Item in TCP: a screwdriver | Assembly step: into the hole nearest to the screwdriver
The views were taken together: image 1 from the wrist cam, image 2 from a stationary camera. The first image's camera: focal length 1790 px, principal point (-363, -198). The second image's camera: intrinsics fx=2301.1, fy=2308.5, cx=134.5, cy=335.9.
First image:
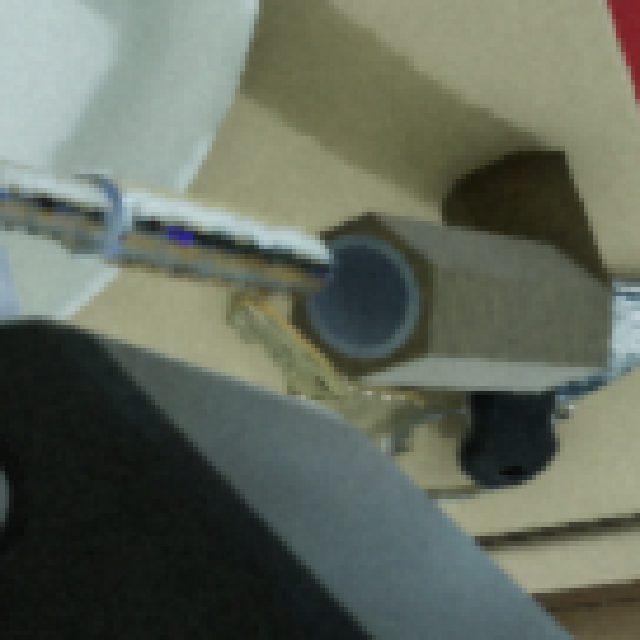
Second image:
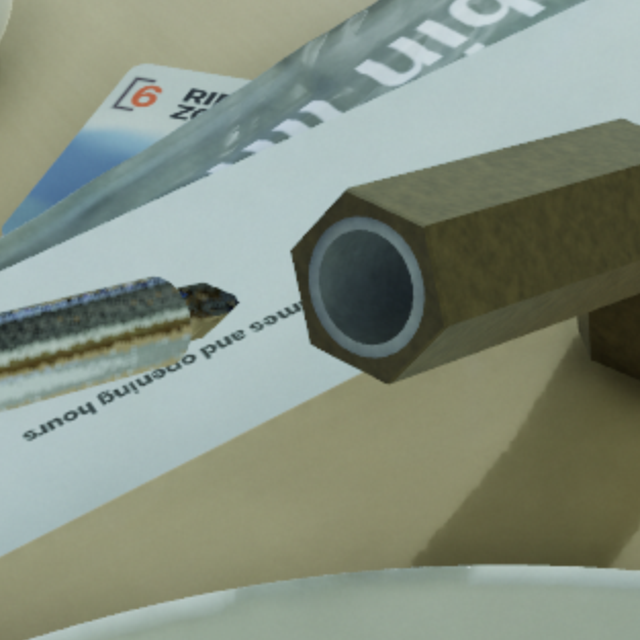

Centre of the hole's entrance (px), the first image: (360, 296)
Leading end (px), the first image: (331, 271)
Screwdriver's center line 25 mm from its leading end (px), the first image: (237, 249)
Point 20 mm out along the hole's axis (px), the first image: (283, 286)
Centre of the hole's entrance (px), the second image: (365, 287)
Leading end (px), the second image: (235, 301)
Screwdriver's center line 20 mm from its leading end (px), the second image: (99, 336)
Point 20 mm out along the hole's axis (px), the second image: (250, 322)
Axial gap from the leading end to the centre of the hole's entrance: 16.4 mm
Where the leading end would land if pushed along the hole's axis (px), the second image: (329, 273)
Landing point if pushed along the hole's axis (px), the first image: (393, 279)
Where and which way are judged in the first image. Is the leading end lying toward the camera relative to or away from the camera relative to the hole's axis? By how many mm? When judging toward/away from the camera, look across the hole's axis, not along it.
4.4 mm toward
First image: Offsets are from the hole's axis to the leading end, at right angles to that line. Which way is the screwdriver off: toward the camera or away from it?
Toward the camera, 4.4 mm.
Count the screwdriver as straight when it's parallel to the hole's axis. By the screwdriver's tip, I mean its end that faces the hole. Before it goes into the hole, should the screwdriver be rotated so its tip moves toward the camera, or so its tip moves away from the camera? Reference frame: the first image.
It should be rotated so its tip moves toward the camera.
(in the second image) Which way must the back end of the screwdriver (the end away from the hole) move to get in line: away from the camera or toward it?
Toward it
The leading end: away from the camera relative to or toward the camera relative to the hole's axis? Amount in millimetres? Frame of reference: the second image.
4.3 mm away
